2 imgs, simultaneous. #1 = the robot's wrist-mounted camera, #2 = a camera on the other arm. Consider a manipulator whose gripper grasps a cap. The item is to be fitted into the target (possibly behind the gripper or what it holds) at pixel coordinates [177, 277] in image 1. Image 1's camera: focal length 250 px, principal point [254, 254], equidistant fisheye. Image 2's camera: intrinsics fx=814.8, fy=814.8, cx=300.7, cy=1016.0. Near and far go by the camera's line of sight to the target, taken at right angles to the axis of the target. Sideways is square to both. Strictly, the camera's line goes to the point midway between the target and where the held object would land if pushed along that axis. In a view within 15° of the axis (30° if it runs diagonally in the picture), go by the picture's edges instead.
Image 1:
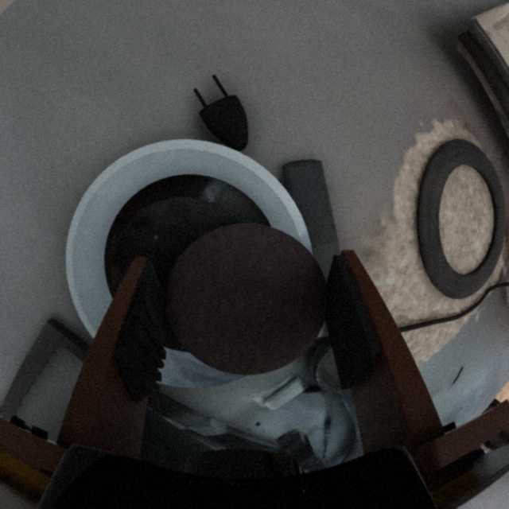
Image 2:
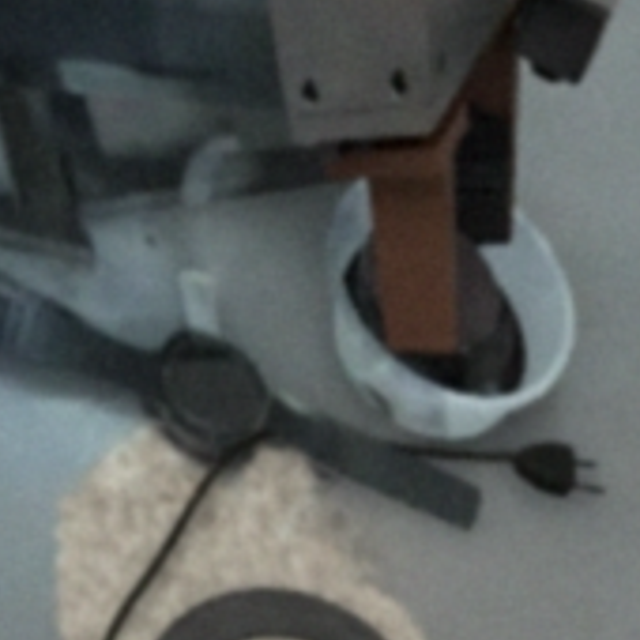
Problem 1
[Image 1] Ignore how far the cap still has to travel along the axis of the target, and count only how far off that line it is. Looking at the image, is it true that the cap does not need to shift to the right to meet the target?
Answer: Yes

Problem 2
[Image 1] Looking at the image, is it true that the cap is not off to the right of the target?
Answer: No

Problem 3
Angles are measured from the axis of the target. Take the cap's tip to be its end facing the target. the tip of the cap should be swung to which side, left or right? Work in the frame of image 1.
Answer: left

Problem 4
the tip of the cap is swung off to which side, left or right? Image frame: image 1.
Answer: right

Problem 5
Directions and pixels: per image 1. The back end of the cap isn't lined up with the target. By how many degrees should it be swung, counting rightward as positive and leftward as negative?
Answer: +3°
